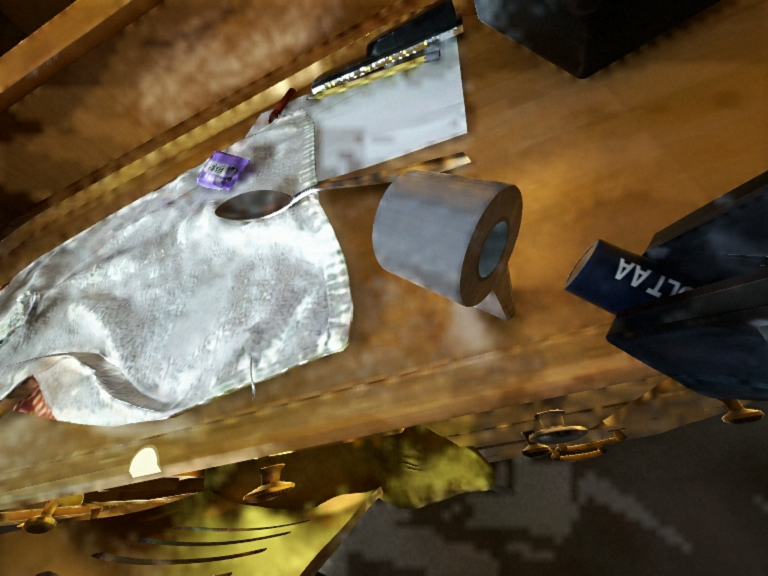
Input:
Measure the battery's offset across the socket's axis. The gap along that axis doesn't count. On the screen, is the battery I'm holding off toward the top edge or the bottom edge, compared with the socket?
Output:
top
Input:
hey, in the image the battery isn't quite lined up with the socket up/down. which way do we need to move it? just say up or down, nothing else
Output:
down
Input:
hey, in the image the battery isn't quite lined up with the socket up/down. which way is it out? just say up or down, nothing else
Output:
up
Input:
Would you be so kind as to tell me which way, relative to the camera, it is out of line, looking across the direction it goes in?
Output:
Away from the camera
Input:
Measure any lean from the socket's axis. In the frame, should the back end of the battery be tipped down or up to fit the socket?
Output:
up
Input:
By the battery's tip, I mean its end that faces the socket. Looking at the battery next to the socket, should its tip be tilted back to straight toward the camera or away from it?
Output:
Its tip should be tilted back away from the camera.
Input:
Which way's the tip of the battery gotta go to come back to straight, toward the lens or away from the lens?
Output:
Away
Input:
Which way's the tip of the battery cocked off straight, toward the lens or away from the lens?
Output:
Toward
